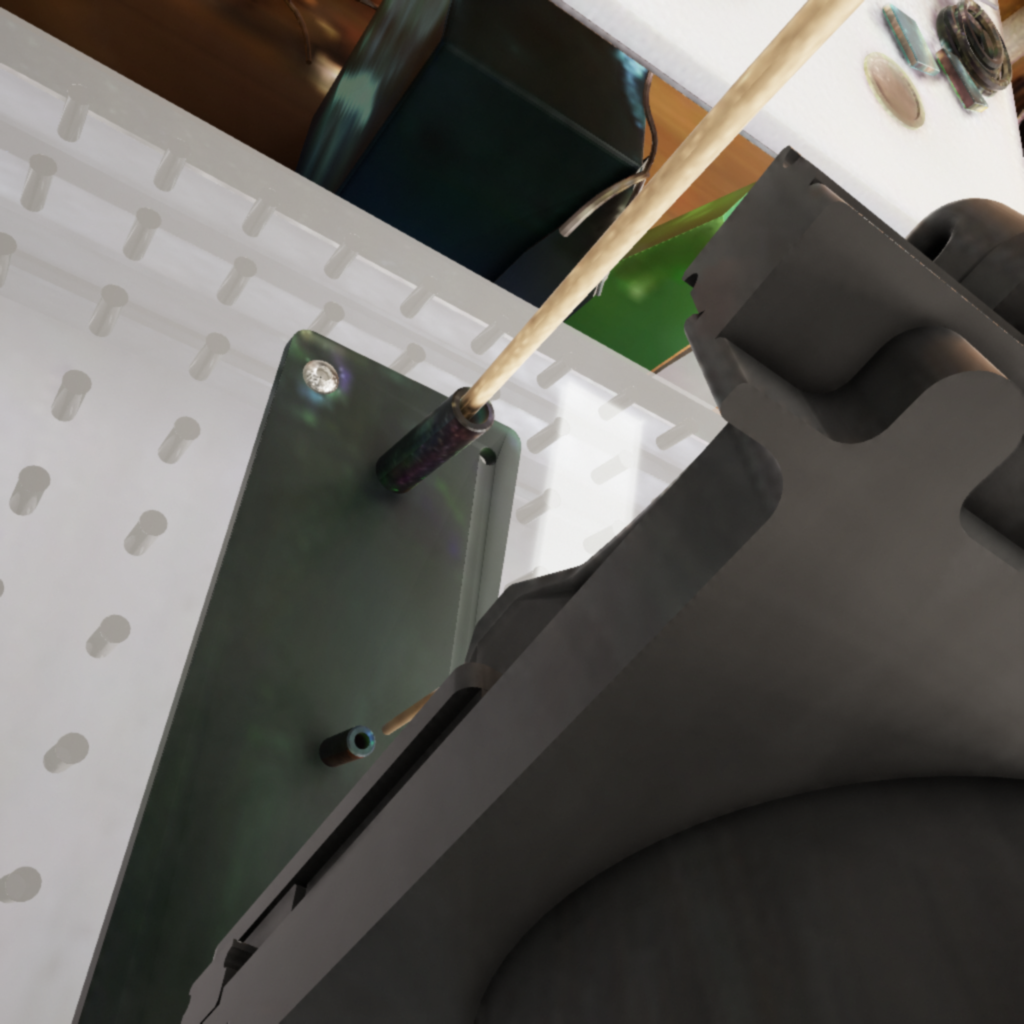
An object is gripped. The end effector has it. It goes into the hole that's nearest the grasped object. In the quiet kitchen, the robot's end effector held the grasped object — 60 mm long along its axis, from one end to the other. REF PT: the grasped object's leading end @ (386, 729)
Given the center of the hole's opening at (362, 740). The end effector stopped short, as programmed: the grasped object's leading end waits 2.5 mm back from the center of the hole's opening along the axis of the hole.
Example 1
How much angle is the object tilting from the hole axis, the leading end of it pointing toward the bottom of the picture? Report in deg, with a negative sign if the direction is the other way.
6
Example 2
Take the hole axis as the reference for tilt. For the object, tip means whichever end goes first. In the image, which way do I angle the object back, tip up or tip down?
Tip up
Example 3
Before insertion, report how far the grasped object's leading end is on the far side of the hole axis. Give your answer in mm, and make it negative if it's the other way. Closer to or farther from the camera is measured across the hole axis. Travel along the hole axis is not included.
4.7
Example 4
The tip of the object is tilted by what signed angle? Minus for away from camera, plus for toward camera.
+2°
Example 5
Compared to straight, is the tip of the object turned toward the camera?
Yes
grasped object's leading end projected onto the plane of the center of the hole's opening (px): (380, 732)
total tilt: 7°
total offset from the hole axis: 4.7 mm
